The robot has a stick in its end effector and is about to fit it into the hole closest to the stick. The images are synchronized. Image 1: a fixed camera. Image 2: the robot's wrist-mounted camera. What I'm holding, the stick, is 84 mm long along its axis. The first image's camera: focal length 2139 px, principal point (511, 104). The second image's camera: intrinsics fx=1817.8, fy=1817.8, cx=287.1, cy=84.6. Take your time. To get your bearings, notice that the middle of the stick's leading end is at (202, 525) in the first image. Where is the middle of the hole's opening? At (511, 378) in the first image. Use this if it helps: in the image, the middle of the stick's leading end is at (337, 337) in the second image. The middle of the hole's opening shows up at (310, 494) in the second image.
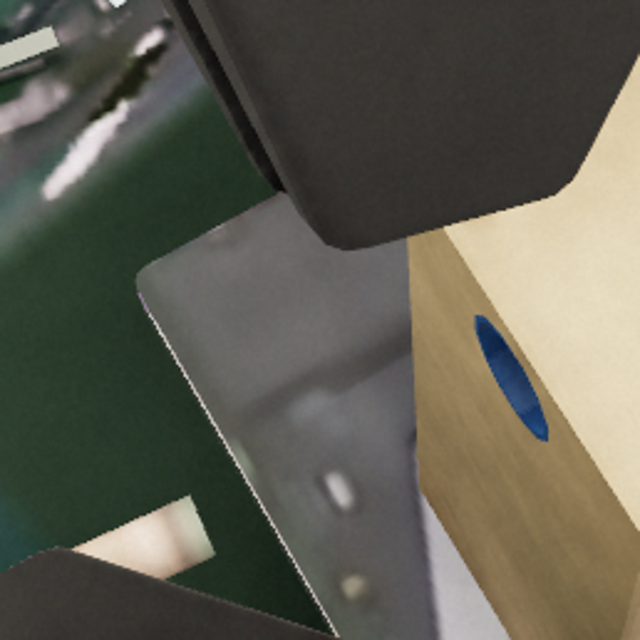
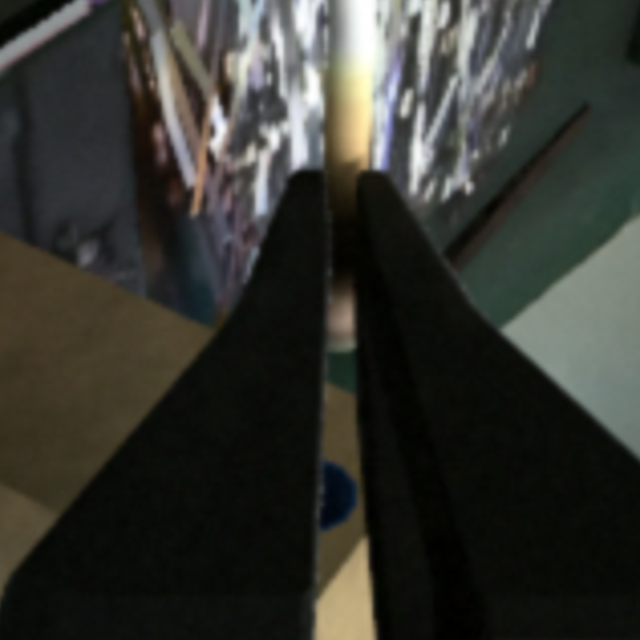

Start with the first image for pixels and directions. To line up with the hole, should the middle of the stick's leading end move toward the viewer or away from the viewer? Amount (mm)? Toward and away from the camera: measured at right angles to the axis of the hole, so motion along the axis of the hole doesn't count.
away, 1.9 mm
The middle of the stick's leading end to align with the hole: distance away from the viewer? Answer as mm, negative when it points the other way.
+1.9
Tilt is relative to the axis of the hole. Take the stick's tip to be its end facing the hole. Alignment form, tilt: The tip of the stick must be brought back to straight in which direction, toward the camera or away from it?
The tip must be brought back 4° away from the camera.
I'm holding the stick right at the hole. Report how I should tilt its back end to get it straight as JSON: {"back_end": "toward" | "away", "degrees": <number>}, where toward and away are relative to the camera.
{"back_end": "toward", "degrees": 4}
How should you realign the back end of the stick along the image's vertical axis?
Tilt it down
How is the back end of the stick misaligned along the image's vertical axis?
Tilted up
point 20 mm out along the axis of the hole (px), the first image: (282, 506)
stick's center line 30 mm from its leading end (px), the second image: (348, 100)
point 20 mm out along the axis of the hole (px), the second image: (313, 373)
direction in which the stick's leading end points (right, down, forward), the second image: [-0.02, 0.86, 0.52]
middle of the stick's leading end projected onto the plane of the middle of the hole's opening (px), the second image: (331, 496)
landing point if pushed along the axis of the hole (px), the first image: (504, 356)
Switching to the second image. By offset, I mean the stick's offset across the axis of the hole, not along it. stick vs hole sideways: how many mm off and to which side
2.5 mm, right
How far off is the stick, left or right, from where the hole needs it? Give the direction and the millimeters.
2.5 mm right
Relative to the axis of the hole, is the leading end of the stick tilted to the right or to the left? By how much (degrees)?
0°
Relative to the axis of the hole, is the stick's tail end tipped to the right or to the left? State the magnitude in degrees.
0°
